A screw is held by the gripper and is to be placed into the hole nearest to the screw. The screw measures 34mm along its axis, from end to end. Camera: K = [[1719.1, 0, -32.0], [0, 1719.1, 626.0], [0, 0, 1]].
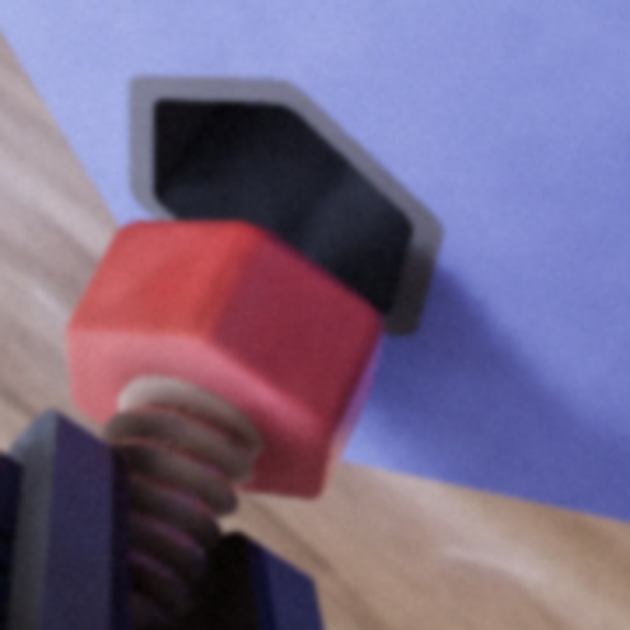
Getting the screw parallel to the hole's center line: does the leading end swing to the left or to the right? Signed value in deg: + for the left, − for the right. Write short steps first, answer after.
Leading end at [254, 296]
20 mm back along its center line: [152, 504]
If it were straight, that would be at [122, 487]
The difference has a component of 34.6 px to the right
At about 12.86 px/mm, that's 34.6 / 12.86 = 2.7 mm
Its tail end leans asin(2.7 / 20) = 8° that way, so its leading end points to the left
=> -8
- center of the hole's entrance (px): [275, 209]
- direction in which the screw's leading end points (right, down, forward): [0.44, -0.86, 0.26]
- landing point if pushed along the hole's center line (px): [302, 226]
